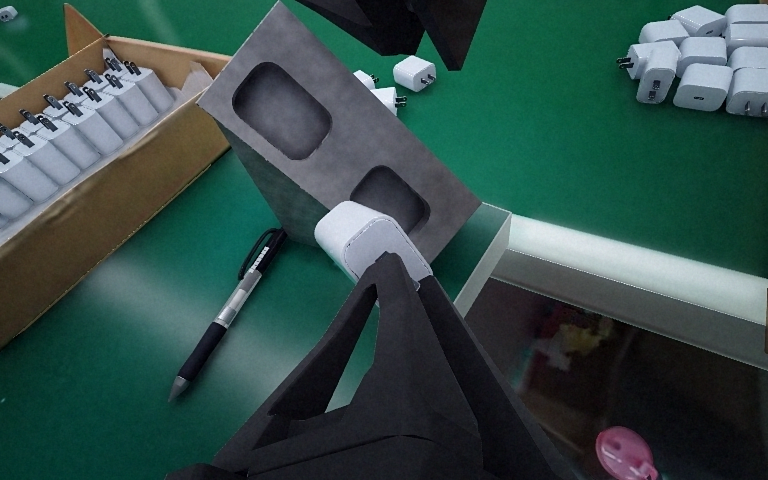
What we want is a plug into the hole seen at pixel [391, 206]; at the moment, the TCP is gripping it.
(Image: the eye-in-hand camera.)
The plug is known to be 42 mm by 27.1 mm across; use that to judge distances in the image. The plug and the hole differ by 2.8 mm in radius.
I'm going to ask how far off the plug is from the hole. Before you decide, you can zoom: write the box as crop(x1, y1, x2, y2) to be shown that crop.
crop(190, 90, 500, 400)
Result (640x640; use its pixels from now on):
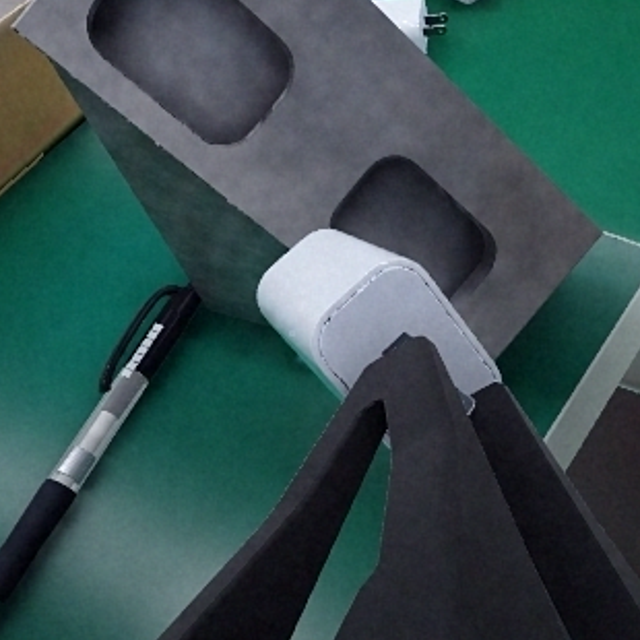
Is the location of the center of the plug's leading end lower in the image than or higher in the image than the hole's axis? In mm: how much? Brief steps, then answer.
Leading end at (340, 316), hole at (415, 241)
Gap along the axis ≈ 31.1 mm
Pushed straight in, it lands at (320, 287)
Its miss has a component of 41.1 px toward the bottom of the picture
Scale that way ≈ 3.5 px/mm
Offset = 41.1 / 3.5 = 11.7 mm
Answer: 11.7 mm lower
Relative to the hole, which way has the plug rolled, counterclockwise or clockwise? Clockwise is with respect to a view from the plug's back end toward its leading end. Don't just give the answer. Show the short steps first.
Across its leading end, its midline runs from (298, 354) to (381, 279)
Matched to the hole, that would run from (305, 361) to (374, 272)
So it's rolled about 11° clockwise
Answer: clockwise
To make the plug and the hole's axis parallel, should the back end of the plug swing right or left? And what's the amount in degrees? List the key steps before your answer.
Leading end at (340, 316)
20 mm back along its center line: (370, 337)
If it were straight, that would be at (356, 340)
The difference has a component of 14.0 px right
At about 4.52 px/mm, that's 14.0 / 4.52 = 3.1 mm
Its back end leans asin(3.1 / 20) = 9° that way, so its leading end points left
Answer: 9 degrees left
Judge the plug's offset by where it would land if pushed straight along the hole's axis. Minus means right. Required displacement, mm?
-27.5 mm
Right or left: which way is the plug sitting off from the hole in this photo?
left
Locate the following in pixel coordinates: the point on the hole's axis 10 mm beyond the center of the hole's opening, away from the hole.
(425, 247)
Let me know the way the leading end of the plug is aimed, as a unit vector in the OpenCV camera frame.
[-0.40, -0.22, 0.89]
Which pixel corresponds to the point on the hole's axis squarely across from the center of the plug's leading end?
(449, 263)
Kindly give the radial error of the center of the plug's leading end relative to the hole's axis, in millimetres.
29.9
